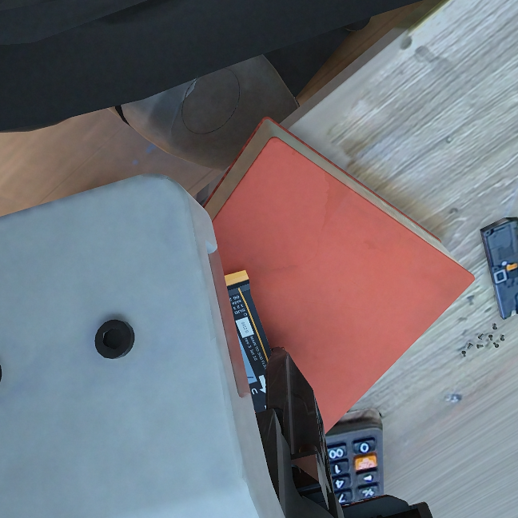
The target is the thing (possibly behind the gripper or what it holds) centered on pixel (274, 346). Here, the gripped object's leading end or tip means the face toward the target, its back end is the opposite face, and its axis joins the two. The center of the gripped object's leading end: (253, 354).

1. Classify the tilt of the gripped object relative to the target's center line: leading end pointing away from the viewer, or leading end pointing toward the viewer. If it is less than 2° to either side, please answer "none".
none
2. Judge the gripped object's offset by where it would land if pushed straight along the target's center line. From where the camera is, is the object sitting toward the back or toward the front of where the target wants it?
front
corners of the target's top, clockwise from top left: (273, 134), (480, 276), (275, 486), (75, 414)
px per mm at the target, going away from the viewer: 1.7
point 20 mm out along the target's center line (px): (279, 378)
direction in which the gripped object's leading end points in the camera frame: [-0.10, -0.41, 0.90]
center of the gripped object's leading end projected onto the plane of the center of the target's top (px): (252, 347)
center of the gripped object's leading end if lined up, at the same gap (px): (275, 352)
